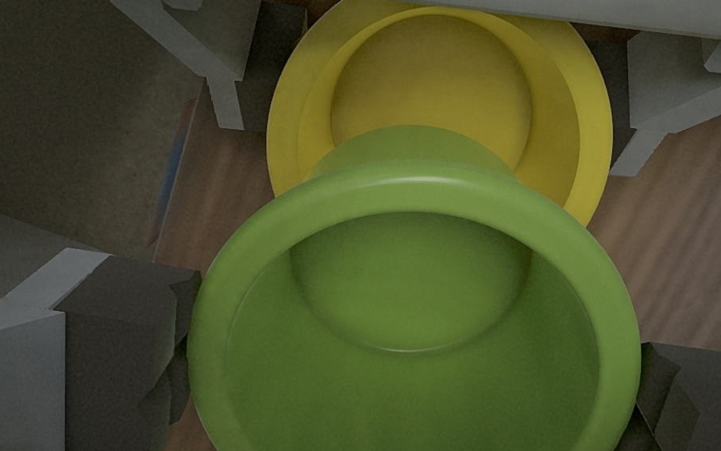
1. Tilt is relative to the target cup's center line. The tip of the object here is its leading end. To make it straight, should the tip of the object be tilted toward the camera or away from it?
The tip should be tilted 5° away from the camera.
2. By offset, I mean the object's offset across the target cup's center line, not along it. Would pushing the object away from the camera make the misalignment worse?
Yes
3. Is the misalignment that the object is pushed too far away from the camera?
Yes
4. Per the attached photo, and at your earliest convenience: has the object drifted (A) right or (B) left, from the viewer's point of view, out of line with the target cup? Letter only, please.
B
